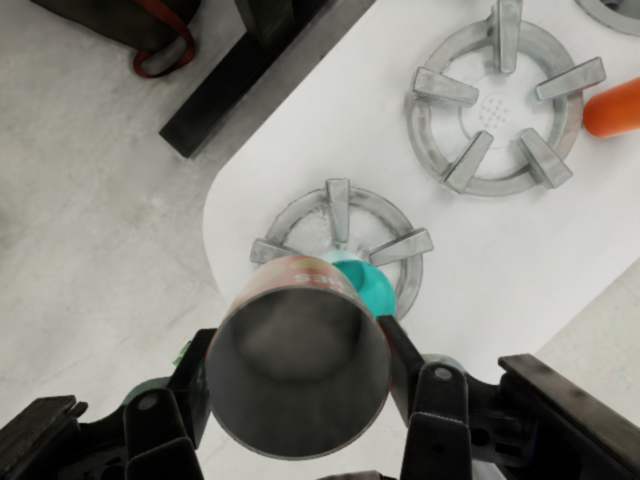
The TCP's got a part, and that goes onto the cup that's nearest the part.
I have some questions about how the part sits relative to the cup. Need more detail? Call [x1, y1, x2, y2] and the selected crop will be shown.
[150, 130, 500, 480]
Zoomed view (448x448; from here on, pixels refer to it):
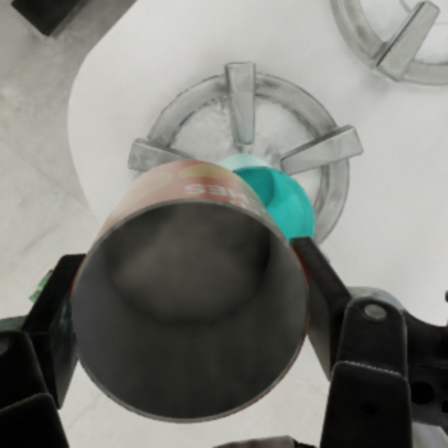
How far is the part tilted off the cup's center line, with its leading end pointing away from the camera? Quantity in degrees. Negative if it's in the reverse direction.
-1.3
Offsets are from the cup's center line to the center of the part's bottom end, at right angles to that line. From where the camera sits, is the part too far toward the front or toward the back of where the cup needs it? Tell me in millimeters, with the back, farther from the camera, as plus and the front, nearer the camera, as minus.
+2.3 mm
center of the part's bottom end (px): (189, 239)
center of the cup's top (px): (256, 224)
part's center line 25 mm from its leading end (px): (190, 266)
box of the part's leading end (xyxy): [107, 160, 269, 315]
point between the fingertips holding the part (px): (188, 263)
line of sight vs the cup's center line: 19.3°
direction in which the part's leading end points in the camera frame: [-0.08, -0.14, 0.99]
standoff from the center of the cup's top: 3.4 mm
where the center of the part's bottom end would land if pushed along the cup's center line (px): (189, 236)
